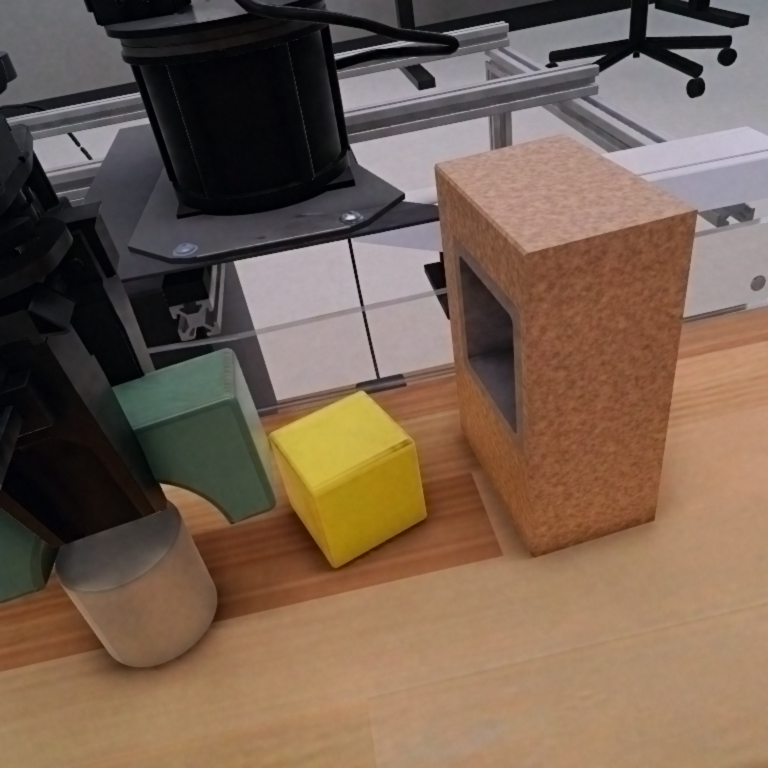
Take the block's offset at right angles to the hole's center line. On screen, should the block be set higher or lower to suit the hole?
higher
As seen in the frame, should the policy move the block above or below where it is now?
Above
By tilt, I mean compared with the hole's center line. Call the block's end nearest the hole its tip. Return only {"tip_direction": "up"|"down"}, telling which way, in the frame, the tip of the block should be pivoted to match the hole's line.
{"tip_direction": "down"}
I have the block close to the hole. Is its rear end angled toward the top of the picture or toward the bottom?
Bottom
